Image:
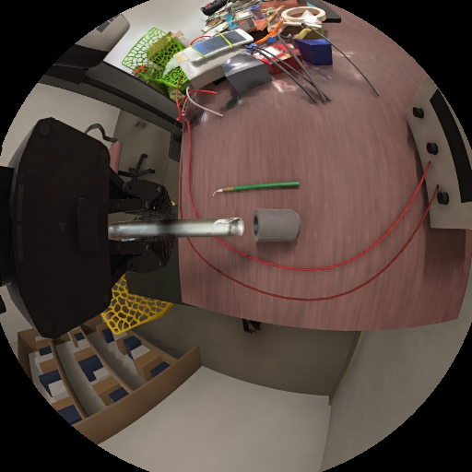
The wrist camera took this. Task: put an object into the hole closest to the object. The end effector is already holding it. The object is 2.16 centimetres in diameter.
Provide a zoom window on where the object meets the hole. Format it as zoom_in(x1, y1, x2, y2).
zoom_in(170, 160, 290, 280)
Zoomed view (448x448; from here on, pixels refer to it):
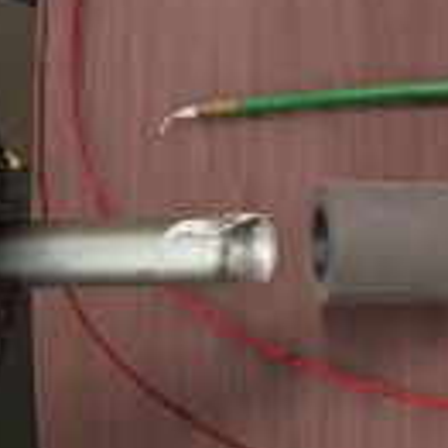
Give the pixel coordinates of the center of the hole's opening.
[319, 242]
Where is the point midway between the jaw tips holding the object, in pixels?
[9, 247]
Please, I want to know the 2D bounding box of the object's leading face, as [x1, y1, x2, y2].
[266, 218, 277, 279]
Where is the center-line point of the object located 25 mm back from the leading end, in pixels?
[193, 250]
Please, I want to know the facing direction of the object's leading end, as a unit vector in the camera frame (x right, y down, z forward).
[0.99, -0.02, 0.14]
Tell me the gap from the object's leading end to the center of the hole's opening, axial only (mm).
18.1 mm
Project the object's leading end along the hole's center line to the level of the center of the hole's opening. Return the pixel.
[327, 248]
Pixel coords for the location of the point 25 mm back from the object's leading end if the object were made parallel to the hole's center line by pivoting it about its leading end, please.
[193, 249]
